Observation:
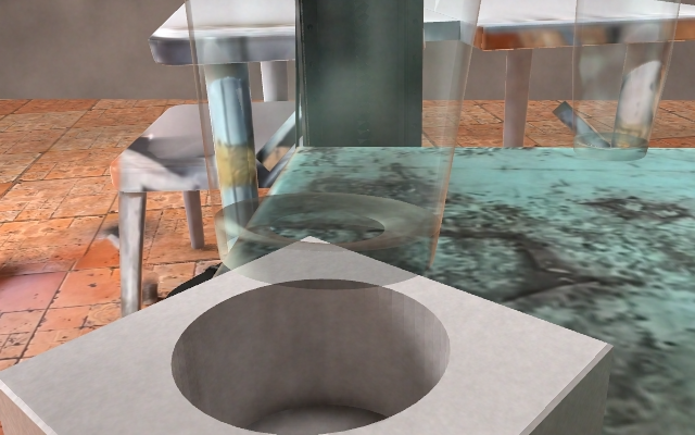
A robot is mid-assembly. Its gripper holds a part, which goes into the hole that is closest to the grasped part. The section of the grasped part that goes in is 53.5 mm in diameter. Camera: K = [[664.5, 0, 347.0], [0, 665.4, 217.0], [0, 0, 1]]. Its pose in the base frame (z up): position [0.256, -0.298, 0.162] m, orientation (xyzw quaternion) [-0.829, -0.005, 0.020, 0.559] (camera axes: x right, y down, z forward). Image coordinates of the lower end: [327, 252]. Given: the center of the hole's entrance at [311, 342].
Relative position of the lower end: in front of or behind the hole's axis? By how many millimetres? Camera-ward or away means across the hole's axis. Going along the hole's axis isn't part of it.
4 mm behind
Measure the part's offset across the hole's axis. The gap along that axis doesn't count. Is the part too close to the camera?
No.
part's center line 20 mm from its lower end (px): [329, 159]
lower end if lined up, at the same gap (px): [307, 262]
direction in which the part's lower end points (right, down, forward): [-0.04, 0.96, 0.26]
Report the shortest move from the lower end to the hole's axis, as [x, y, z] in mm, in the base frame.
[-3.8, -4.9, 0.0]
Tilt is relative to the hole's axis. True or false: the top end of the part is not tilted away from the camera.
False
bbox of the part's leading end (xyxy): [218, 223, 433, 291]
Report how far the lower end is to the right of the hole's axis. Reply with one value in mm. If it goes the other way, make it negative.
4
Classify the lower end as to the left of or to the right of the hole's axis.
right
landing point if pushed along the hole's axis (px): [330, 330]
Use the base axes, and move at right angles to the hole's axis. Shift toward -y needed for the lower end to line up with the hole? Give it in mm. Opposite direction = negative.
5
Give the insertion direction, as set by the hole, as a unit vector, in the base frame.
[0.00, 0.00, -1.00]
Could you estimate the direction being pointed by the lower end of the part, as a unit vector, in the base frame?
[-0.06, -0.12, -0.99]
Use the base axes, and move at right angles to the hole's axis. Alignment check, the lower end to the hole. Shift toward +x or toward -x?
-x
